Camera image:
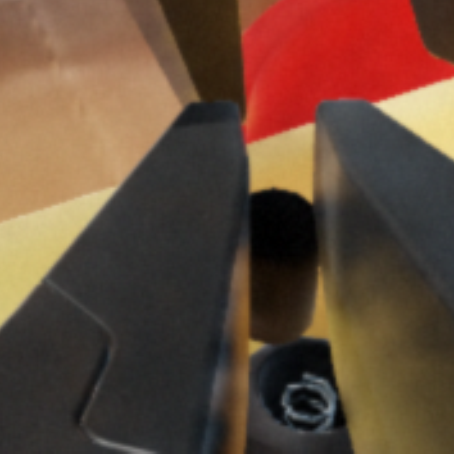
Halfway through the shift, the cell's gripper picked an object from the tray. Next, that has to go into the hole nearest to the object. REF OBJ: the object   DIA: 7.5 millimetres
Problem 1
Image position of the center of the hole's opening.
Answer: (310, 386)
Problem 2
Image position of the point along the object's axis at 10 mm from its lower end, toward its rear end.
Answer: (275, 241)
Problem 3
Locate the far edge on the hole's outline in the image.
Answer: (311, 345)
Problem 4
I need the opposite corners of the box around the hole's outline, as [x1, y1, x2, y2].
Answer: [259, 344, 361, 431]
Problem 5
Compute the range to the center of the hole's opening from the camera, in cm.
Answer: 12.7 cm
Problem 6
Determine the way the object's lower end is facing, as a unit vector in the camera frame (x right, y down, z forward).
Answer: [0.04, 0.76, 0.65]
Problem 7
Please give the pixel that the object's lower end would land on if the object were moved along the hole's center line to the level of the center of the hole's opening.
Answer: (268, 367)
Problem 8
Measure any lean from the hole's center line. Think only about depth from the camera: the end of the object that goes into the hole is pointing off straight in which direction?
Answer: Away from the camera
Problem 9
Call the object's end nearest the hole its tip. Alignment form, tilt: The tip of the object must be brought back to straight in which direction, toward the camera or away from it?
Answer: The tip must be brought back 9° toward the camera.
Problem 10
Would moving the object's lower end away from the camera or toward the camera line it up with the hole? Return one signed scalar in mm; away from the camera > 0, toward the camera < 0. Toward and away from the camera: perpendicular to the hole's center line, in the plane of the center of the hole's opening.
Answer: -1.6
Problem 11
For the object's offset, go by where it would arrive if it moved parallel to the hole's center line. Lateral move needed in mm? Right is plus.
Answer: 3.8 mm
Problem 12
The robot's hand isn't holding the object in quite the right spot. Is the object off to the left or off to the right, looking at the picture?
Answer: It's off to the left.
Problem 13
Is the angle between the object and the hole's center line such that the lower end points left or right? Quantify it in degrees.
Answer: 1° left
